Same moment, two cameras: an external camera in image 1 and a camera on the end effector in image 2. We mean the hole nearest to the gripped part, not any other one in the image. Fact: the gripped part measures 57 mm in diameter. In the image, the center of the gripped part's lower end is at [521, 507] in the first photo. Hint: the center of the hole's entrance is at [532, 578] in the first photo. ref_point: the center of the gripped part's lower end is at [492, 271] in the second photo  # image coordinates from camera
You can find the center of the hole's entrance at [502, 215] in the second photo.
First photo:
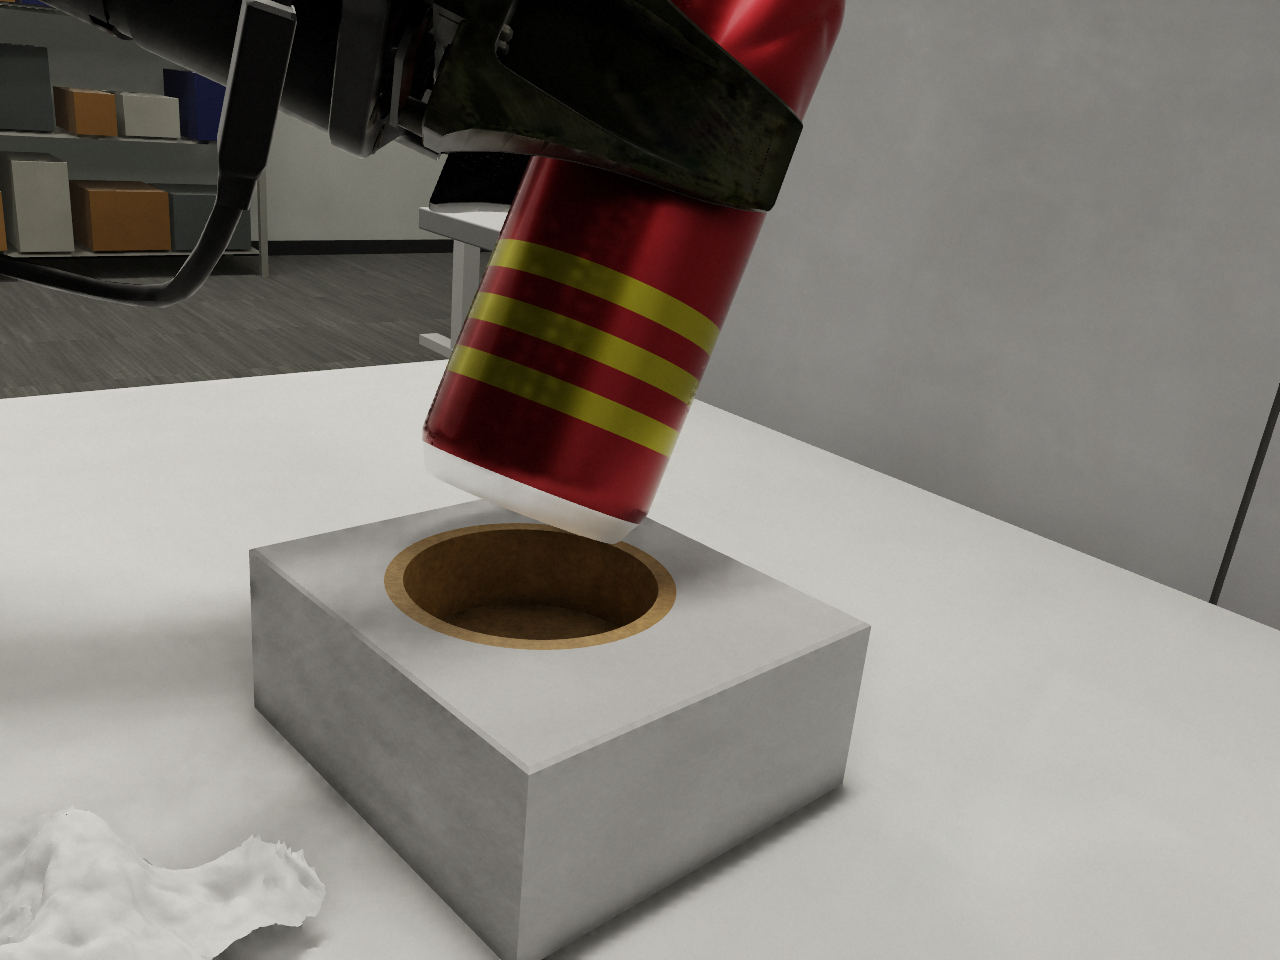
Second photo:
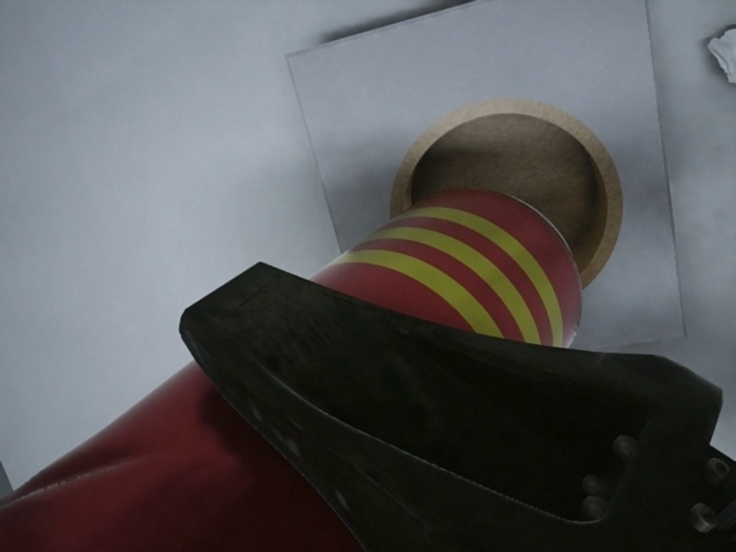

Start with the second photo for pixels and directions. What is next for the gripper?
Tilt the gripped part's back end 25° right and 7° to the near side, pivoting on its leading end. Move the gripped part 3 mm right and 13 mm to the near side. Then push it straight in.
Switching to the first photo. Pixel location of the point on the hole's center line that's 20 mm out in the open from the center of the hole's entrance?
[537, 498]
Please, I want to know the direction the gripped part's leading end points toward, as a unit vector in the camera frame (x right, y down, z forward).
[-0.37, 0.93, -0.01]
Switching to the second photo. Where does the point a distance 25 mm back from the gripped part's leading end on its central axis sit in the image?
[451, 313]
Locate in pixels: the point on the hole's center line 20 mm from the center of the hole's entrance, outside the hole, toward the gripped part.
[503, 235]
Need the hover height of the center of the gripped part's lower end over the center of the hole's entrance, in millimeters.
12
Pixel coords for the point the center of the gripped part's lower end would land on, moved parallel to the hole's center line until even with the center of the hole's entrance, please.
[492, 257]
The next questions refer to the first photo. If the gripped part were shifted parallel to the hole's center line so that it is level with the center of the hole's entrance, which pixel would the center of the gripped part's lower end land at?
[518, 555]
